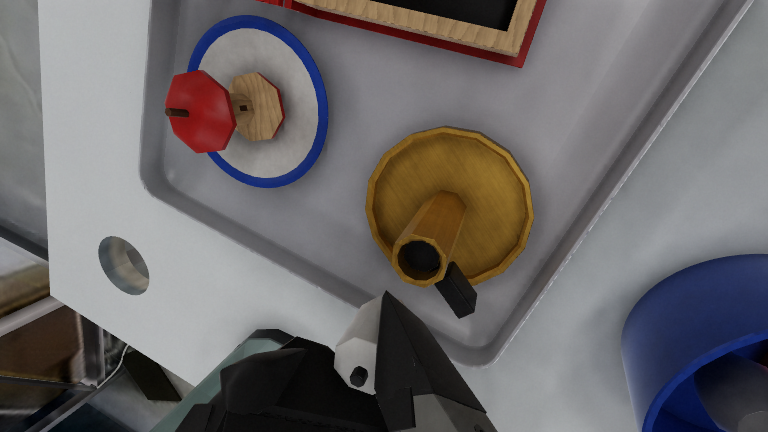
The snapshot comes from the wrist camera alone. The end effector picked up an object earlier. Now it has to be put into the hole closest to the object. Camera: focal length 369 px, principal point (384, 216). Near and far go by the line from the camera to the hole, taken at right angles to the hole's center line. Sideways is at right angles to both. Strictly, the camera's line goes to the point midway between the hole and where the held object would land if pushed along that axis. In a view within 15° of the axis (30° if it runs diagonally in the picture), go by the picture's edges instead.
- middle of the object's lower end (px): (388, 316)
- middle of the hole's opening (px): (418, 261)
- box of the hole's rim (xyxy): [395, 240, 441, 282]
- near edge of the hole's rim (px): (427, 243)
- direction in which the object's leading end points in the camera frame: [0.29, -0.32, 0.90]

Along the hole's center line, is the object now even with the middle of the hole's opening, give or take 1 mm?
no
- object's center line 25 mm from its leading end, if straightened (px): (357, 375)
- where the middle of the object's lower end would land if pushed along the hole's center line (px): (421, 254)

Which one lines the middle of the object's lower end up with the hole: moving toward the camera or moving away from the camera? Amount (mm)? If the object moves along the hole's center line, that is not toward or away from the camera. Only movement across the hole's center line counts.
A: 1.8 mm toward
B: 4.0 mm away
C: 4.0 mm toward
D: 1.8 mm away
B

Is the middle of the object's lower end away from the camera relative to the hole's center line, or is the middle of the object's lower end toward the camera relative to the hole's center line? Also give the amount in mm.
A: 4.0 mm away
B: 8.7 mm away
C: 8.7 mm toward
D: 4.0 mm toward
D

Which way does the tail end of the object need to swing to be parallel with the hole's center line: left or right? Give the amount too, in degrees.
left, 1°
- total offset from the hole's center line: 4.0 mm
